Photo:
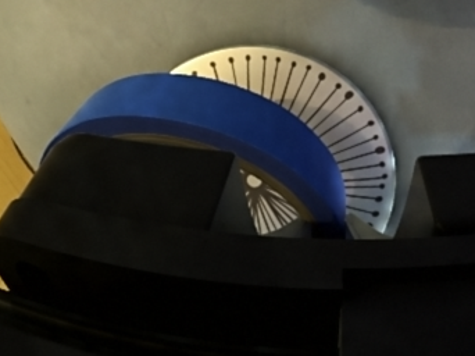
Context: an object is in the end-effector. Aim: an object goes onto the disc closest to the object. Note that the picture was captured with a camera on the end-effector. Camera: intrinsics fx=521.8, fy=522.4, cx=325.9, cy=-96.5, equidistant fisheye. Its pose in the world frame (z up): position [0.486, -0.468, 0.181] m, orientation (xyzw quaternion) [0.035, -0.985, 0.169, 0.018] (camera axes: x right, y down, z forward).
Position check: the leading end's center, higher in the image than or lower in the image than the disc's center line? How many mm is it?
lower, 2.4 mm
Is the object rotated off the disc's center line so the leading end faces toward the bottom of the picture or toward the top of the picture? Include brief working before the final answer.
Leading end at (198, 198)
10 mm back along its center line: (191, 218)
If it were straight, that would be at (192, 205)
The difference has a component of 14.0 px toward the bottom of the picture
At about 2.99 px/mm, that's 14.0 / 2.99 = 4.7 mm
Its back end leans asin(4.7 / 10) = 28° that way, so its leading end points toward the top of the picture
Answer: up
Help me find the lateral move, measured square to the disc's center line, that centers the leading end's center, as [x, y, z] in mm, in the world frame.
[-15.9, -3.4, 0.0]
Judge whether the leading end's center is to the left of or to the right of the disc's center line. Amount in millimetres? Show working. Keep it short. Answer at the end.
Leading end at (198, 198), disc at (254, 180)
Gap along the axis ≈ 25.0 mm
Pushed straight on, it lands at (211, 184)
Its miss has a component of 43.3 px to the left
Scale that way ≈ 2.7 px/mm
Offset = 43.3 / 2.7 = 16.0 mm
Answer: left, 16.0 mm
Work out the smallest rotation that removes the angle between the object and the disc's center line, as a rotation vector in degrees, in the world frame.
[28, -2, 0]
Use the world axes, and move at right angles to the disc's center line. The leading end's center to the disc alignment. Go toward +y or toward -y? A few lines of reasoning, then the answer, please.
Move to the right ≈ 16.0 mm, along [-1.00, -0.06, 0.00]
Move toward the bottom of the picture ≈ -2.4 mm, along [-0.06, 1.00, 0.00]
y: 16.0 × -0.06 + -2.4 × 1.0 = -3.4 mm
Answer: -y
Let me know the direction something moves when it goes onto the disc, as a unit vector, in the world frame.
[0.00, 0.00, -1.00]
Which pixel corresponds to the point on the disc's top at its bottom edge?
(256, 306)
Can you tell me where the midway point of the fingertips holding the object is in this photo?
(327, 223)
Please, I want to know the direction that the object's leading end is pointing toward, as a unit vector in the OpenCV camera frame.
[0.02, -0.15, 0.99]
